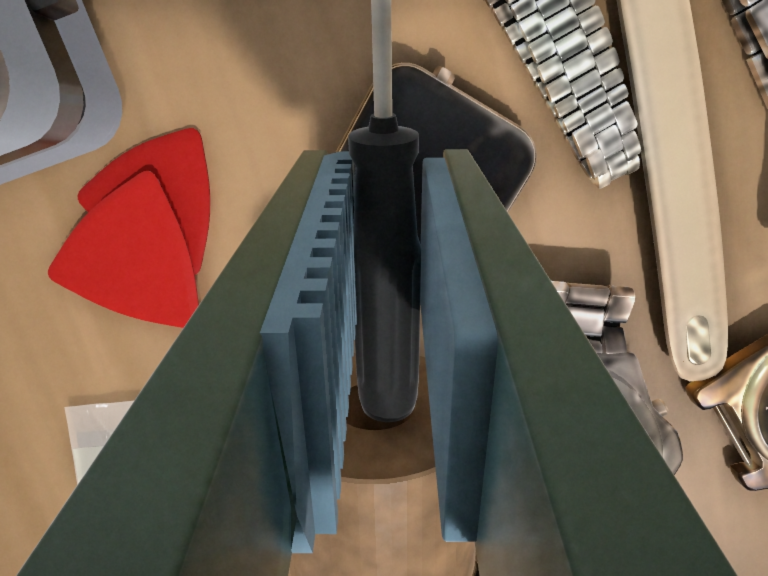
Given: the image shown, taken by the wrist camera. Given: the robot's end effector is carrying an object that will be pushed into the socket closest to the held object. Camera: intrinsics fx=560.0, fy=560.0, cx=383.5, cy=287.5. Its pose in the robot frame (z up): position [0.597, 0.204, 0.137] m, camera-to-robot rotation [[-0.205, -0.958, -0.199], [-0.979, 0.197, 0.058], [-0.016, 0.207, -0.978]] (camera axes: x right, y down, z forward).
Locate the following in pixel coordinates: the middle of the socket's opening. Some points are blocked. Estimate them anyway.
(376, 404)
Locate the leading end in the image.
(388, 407)
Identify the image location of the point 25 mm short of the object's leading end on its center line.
(386, 284)
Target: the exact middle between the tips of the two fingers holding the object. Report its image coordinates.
(385, 229)
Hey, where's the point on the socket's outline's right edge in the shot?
(416, 403)
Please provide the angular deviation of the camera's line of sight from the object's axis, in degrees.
47
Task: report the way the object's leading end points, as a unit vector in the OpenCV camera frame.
[0.02, 0.85, 0.52]
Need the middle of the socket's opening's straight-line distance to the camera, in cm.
10.5 cm
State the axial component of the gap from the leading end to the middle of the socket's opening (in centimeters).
0.25
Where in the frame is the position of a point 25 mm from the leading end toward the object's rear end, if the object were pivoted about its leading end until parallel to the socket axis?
(385, 274)
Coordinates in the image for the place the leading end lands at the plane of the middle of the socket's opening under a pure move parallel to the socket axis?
(388, 419)
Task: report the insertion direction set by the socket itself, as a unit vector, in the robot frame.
[-0.96, 0.18, -0.21]
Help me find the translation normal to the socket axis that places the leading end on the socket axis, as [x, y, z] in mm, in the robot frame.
[1.3, 2.1, -4.3]
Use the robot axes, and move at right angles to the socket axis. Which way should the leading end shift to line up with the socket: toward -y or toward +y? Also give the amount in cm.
0.21 cm +y
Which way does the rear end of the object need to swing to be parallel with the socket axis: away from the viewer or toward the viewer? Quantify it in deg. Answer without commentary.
7 deg away
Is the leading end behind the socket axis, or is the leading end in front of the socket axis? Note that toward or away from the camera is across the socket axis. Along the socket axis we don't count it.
In front
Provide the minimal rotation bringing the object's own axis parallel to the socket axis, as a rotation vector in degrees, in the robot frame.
[1, 7, 0]
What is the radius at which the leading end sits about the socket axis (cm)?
0.50
